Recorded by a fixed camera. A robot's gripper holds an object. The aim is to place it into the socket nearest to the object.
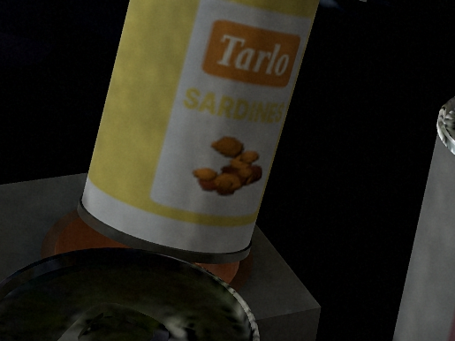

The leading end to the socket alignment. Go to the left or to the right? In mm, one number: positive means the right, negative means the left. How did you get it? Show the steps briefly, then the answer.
Leading end at (164, 228), socket at (147, 251)
Gap along the axis ≈ 10.2 mm
Pushed straight in, it lands at (162, 256)
Its miss has a component of 14.8 px to the right
Scale that way ≈ 3.27 px/mm
Offset = 14.8 / 3.27 = 4.5 mm
So: -4.5

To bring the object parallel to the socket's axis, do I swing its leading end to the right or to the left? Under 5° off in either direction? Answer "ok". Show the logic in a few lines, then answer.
Leading end at (164, 228)
50 mm back along its center line: (206, 67)
If it were straight, that would be at (174, 77)
The difference has a component of 32.5 px to the right
At about 3.55 px/mm, that's 32.5 / 3.55 = 9.2 mm
Its upper end leans asin(9.2 / 50) = 11° that way, so its leading end points to the left
So: Right

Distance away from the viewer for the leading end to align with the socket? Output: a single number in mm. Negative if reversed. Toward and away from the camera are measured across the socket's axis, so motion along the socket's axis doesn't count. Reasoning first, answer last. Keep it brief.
Leading end at (164, 228), socket at (147, 251)
Gap along the axis ≈ 10.2 mm
Pushed straight in, it lands at (162, 256)
Its miss has a component of 3.2 px toward the viewer
Scale that way ≈ 1.87 px/mm
Offset = 3.2 / 1.87 = 1.7 mm
So: 1.7

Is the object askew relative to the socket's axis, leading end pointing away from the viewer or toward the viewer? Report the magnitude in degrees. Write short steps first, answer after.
If it were straight, the object would be seen about 57° from end-on
It's seen about 73° from end-on
Its upper end leans 73 - 57 = 16° away from the viewer, so its leading end points toward the viewer
So: Toward, 16°

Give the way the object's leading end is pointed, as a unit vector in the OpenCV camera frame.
[-0.25, 0.93, 0.27]

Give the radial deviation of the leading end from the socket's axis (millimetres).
4.8 mm
